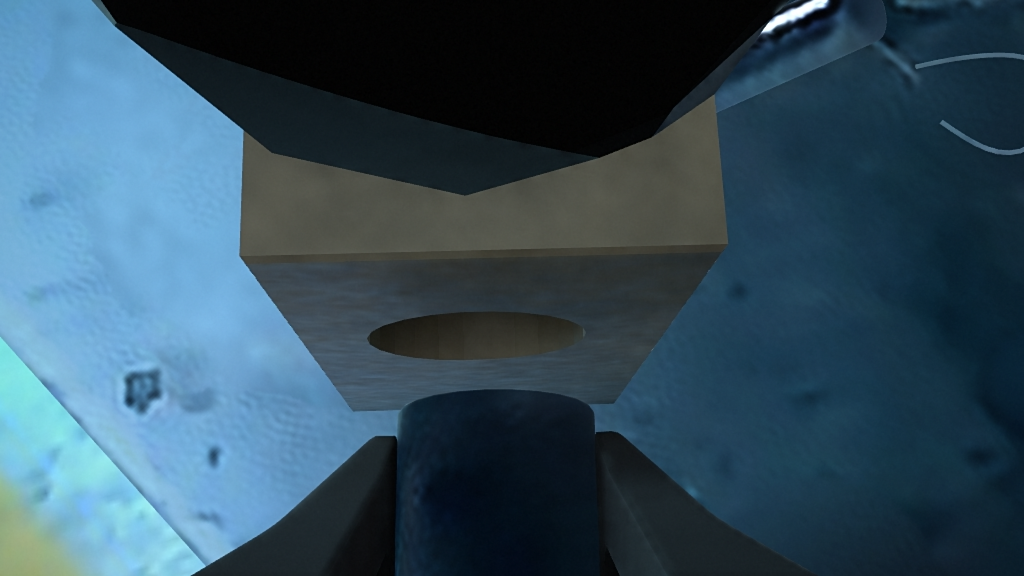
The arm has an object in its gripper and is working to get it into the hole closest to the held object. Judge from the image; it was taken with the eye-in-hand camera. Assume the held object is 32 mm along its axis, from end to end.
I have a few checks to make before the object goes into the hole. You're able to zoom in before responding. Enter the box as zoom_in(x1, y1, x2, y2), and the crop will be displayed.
zoom_in(300, 136, 740, 576)
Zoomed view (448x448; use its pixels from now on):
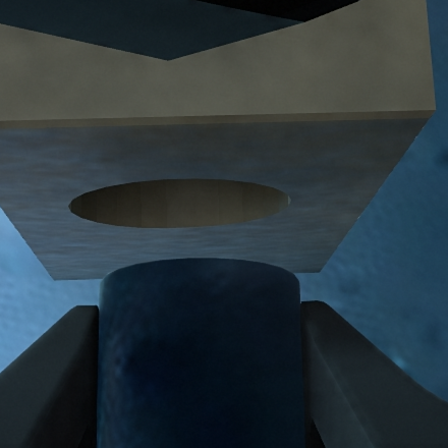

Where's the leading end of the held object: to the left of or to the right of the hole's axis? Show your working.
Leading end at (199, 280), hole at (180, 206)
Gap along the axis ≈ 11.0 mm
Pushed straight in, it lands at (196, 191)
Its miss has a component of 17.1 px to the right
Scale that way ≈ 7.92 px/mm
Offset = 17.1 / 7.92 = 2.2 mm
=> right

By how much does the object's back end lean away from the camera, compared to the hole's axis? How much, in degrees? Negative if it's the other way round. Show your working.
If it were straight, the object would be seen about 81° from end-on
It's seen about 77° from end-on
Its back end leans 81 - 77 = 4° nearer to the camera, so its leading end points further from the camera
=> -4

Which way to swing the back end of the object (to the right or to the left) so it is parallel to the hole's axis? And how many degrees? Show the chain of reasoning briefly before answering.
Leading end at (199, 280)
10 mm back along its center line: (200, 364)
If it were straight, that would be at (202, 364)
The difference has a component of 2.0 px to the left
At about 8.5 px/mm, that's 2.0 / 8.5 = 0.2 mm
Its back end leans asin(0.2 / 10) = 1° that way, so its leading end points to the right
=> 1° right

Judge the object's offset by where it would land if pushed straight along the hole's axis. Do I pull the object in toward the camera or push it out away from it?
Push it out away from the camera, 7.7 mm.

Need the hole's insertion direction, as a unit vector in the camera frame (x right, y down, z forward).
[-0.03, -0.96, 0.26]
